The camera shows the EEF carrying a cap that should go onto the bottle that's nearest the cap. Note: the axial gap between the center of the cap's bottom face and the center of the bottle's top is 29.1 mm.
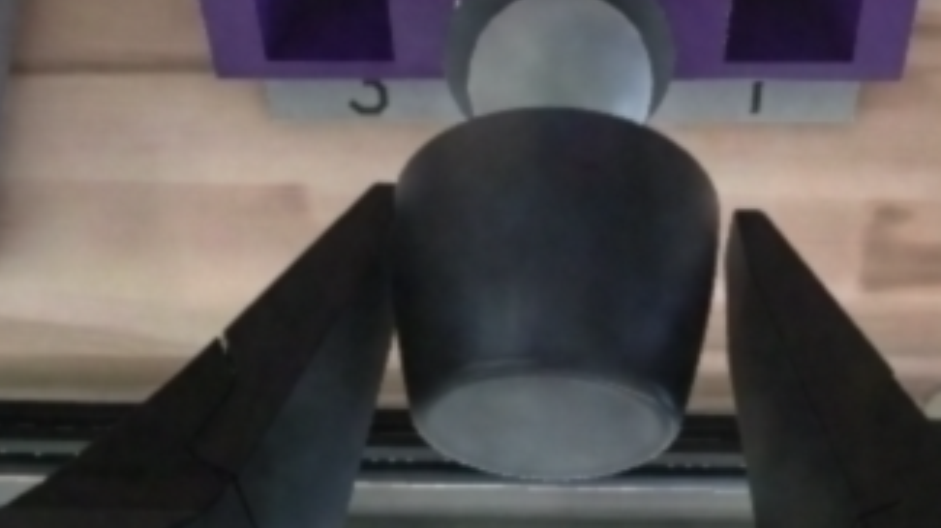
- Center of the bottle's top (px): x=559, y=124
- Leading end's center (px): x=556, y=220
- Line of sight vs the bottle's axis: 27°
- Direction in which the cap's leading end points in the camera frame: [0.03, -0.76, 0.65]
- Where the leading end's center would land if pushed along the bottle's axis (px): x=560, y=126
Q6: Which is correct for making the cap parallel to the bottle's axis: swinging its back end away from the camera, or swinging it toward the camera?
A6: Toward
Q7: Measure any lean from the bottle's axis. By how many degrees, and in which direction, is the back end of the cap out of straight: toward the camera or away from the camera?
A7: 19°, away from the camera
